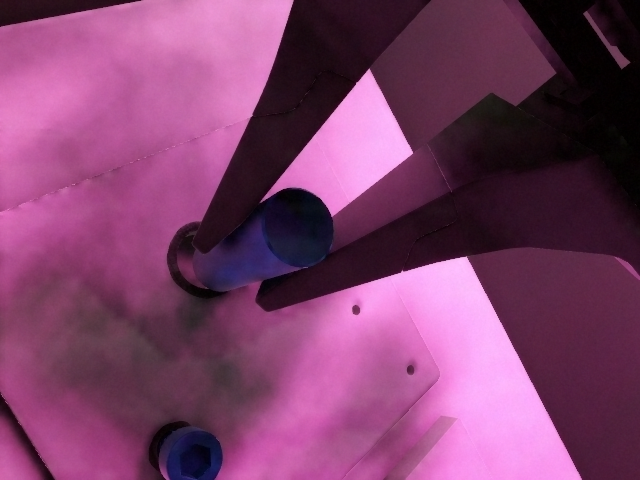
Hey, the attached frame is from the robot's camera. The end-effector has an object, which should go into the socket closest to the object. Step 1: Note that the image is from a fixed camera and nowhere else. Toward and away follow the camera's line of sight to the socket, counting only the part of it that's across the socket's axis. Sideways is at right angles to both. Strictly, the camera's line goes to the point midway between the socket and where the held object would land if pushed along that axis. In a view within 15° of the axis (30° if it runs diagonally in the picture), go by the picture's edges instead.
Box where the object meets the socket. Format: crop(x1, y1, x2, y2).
crop(110, 200, 340, 430)
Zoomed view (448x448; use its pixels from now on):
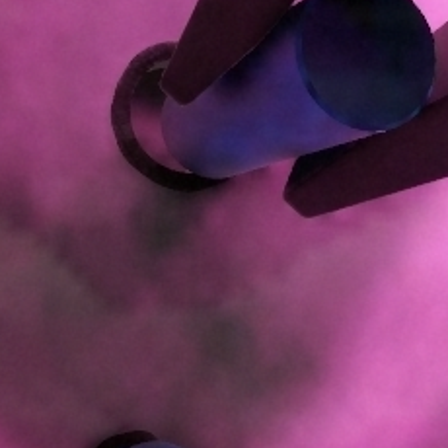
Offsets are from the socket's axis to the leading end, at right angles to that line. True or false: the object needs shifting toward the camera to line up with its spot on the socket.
True
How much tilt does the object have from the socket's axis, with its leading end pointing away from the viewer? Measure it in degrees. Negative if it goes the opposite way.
1.7
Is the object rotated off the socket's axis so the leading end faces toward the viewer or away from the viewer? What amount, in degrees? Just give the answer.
away, 1.7°
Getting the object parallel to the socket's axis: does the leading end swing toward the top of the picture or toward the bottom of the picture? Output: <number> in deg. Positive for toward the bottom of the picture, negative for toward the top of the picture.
0.1
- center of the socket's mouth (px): (189, 113)
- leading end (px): (215, 123)
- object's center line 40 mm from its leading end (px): (331, 70)
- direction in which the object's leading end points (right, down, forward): [-0.49, 0.19, 0.85]
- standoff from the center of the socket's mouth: 1.9 mm
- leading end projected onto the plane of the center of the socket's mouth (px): (210, 125)
